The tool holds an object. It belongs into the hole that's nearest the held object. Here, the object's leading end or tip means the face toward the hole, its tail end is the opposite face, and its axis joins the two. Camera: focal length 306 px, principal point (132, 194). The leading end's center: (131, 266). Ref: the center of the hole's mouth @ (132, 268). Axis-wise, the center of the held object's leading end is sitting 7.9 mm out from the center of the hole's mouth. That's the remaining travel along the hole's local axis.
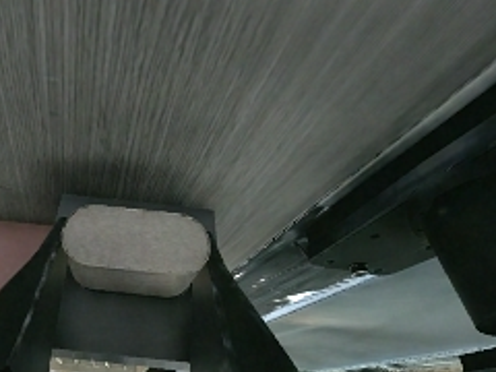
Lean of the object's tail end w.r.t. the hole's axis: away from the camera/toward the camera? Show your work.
Leading end at (131, 266)
30 mm back along its center line: (134, 247)
If it were straight, that would be at (135, 243)
The difference has a component of 3.9 px toward the camera
At about 1.75 px/mm, that's 3.9 / 1.75 = 2.2 mm
Its tail end leans asin(2.2 / 30) = 4° that way, so its leading end points away from the camera
So: toward

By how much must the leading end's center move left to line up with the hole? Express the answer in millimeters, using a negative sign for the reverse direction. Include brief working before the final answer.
Leading end at (131, 266), hole at (132, 268)
Gap along the axis ≈ 7.9 mm
Pushed straight in, it lands at (130, 271)
Its miss has a component of 1.5 px left
Scale that way ≈ 1.61 px/mm
Offset = 1.5 / 1.61 = 0.9 mm
So: -0.9

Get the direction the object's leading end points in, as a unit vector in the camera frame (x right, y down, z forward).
[-0.05, 0.53, 0.85]

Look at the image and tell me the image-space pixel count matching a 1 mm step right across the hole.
1.6

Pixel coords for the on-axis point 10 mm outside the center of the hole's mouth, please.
(133, 262)
